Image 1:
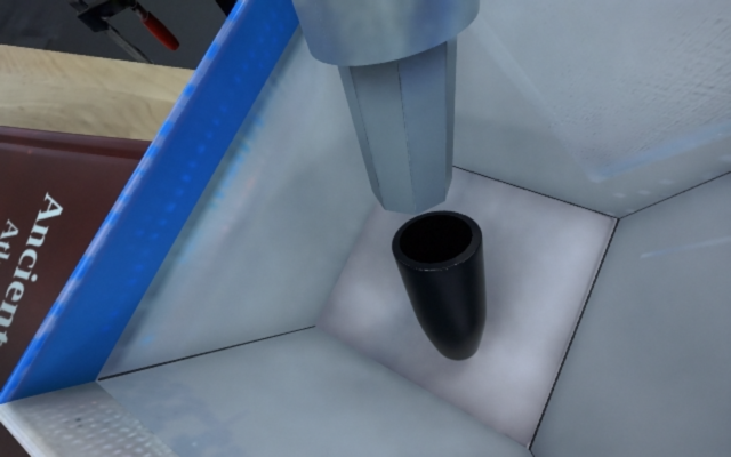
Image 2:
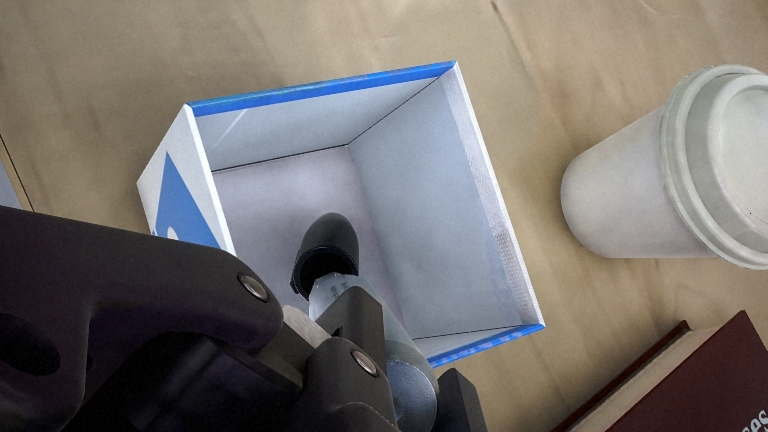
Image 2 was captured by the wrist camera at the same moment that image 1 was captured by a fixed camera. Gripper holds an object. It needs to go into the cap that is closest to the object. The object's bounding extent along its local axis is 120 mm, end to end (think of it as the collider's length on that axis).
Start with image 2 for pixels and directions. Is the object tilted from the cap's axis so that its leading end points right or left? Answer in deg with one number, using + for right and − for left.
-5
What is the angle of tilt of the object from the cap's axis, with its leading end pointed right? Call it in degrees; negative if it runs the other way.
-5
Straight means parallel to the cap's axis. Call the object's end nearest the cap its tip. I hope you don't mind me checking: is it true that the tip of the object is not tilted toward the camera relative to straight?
Yes
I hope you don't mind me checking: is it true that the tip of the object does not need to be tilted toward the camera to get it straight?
No
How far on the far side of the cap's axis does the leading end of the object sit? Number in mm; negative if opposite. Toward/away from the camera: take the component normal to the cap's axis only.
-1.0
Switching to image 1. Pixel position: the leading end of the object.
(411, 184)
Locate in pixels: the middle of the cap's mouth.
(434, 237)
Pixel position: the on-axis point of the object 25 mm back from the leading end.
(394, 56)
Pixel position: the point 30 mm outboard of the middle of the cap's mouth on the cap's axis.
(409, 118)
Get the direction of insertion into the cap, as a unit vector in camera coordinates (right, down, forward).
[0.30, 0.76, 0.58]
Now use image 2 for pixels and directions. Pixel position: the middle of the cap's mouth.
(325, 277)
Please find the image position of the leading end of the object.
(334, 297)
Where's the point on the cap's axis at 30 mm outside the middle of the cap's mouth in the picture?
(320, 314)
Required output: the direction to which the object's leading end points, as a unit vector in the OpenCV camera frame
[-0.13, -0.07, 0.99]
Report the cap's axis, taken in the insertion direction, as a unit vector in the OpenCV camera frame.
[-0.01, -0.31, 0.95]
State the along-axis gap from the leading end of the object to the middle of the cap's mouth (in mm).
17.8 mm
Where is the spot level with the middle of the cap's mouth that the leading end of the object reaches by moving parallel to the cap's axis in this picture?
(336, 275)
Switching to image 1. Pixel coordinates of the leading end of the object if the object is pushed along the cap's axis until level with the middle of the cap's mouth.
(426, 246)
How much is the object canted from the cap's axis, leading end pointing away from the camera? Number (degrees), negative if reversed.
+15
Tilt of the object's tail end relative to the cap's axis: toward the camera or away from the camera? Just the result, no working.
Toward
